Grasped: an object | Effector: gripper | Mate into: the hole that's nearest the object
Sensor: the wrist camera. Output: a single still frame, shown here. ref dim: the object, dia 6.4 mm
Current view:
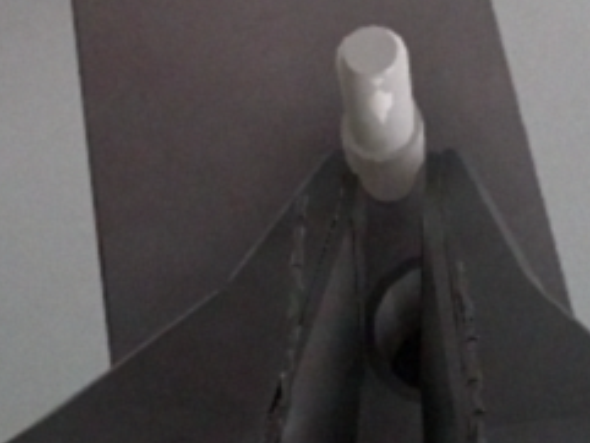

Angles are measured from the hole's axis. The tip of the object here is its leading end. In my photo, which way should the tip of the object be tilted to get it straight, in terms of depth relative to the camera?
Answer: Toward the camera

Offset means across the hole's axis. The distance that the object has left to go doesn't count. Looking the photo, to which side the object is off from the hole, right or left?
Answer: Left

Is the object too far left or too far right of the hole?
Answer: left

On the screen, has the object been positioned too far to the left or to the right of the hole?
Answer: It has been positioned too far to the left.

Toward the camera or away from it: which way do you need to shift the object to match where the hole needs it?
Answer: Toward

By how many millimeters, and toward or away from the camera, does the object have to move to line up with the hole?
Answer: 8.6 mm toward the camera.

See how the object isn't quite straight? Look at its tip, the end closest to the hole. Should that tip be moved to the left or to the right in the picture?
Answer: Right

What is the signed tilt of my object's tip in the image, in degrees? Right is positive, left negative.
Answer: -2°

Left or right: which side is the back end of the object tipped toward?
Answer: Right
